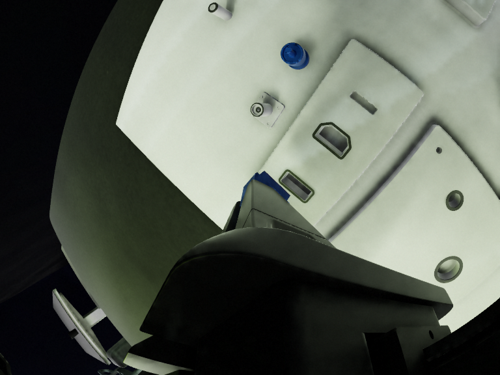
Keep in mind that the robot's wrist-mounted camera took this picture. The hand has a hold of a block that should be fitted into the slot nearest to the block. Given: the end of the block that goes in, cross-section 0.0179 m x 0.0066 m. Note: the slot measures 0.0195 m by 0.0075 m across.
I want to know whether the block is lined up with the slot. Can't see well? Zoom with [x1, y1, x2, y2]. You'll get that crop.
[230, 110, 330, 210]
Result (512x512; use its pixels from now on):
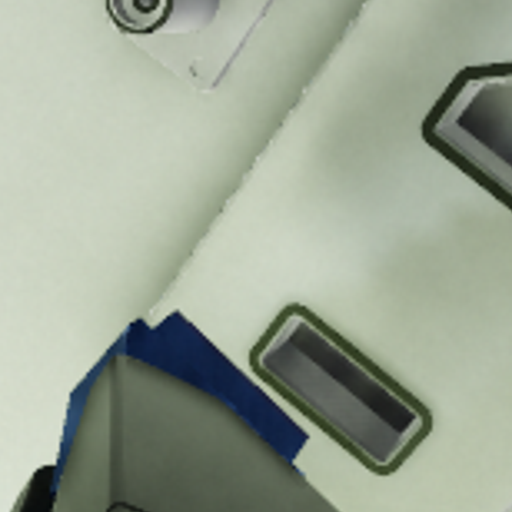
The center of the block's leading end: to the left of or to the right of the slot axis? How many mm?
4.6 mm left
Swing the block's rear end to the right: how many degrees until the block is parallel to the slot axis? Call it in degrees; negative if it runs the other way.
-2
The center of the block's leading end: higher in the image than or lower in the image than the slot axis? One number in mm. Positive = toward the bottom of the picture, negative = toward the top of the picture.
-7.7
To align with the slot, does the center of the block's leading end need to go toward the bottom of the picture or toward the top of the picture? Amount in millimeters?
7.7 mm down
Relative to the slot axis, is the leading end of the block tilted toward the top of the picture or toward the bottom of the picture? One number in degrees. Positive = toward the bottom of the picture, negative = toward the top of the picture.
-3
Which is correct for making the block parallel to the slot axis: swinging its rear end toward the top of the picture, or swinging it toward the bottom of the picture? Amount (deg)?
3° up
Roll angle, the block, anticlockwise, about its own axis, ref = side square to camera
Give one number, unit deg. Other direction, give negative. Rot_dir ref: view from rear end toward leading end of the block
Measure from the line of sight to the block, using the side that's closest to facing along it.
-1
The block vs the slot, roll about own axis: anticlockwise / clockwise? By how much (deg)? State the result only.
6° clockwise
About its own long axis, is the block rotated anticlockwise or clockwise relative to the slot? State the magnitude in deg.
6° clockwise
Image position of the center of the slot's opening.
[339, 390]
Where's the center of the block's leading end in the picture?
[222, 394]
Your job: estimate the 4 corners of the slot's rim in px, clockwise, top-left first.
[295, 316], [420, 420], [382, 464], [260, 361]
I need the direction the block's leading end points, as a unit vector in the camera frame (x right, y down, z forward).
[0.40, -0.34, 0.85]
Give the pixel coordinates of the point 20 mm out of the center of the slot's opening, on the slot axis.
[291, 444]
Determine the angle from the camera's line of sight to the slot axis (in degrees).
22
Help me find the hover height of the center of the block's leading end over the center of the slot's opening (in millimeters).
29.1
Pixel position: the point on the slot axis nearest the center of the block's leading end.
[263, 474]
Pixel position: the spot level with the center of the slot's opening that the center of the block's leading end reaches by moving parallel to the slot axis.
[306, 324]
